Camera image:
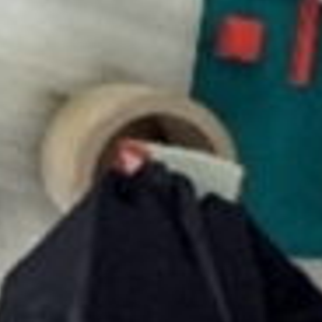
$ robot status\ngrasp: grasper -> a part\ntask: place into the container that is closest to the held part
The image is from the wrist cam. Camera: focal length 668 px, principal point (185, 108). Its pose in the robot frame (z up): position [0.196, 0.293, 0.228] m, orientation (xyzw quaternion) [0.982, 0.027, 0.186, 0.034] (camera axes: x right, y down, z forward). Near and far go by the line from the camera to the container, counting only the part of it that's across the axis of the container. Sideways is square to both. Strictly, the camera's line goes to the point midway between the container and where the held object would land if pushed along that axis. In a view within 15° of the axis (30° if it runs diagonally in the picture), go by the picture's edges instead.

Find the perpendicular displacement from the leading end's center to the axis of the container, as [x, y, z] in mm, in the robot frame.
[1.7, 2.4, 0.0]

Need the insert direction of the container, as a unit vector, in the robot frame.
[0.00, 0.00, -1.00]

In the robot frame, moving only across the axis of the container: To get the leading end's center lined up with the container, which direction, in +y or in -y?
+y

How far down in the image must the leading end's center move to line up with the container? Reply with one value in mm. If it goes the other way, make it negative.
-2.9

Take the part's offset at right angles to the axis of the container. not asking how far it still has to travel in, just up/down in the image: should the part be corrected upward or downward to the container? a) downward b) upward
b
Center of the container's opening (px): (159, 181)
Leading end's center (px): (155, 189)
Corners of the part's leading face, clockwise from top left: (120, 137), (205, 153), (188, 238), (102, 227)
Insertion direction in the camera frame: [-0.36, -0.08, 0.93]
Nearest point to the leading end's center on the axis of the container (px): (160, 182)
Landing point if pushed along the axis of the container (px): (153, 188)
